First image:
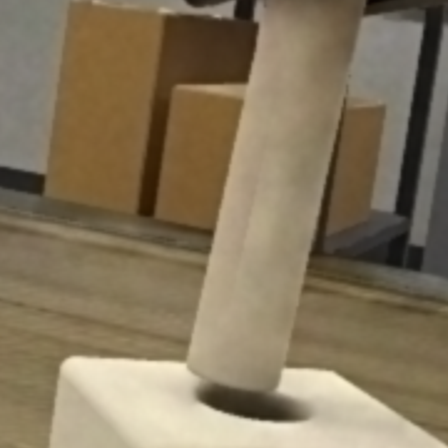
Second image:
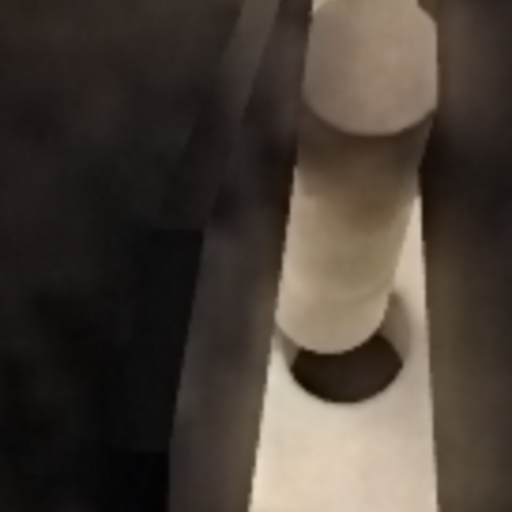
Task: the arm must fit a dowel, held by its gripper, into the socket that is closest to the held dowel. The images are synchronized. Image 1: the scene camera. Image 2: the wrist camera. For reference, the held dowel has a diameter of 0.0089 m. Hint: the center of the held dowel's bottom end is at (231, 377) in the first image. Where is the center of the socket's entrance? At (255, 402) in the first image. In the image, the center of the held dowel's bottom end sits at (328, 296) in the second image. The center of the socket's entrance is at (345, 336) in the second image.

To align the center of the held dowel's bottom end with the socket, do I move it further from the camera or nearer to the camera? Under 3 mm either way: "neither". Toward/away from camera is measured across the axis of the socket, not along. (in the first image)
neither
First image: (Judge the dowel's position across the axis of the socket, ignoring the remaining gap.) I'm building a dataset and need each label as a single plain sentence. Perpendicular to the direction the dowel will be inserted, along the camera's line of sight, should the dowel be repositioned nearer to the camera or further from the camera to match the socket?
It should be repositioned nearer to the camera.
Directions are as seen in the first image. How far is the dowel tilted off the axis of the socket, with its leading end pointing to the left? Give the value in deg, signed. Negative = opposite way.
+4
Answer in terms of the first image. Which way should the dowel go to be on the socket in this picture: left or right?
right
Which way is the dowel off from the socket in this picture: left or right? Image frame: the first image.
left
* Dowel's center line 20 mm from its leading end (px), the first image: (278, 169)
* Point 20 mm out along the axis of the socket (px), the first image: (288, 189)
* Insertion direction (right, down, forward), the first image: [-0.14, 0.98, 0.10]
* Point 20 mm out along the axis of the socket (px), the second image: (340, 255)
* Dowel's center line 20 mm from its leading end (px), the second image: (343, 215)
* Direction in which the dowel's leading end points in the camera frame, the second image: [-0.09, 0.45, 0.89]
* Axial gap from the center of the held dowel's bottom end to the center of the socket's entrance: 1.5 mm
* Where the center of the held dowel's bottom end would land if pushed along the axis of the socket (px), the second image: (329, 302)
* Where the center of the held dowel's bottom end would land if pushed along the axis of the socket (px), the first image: (229, 394)
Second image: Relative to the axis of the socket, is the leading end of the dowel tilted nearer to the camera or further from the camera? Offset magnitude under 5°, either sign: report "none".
none
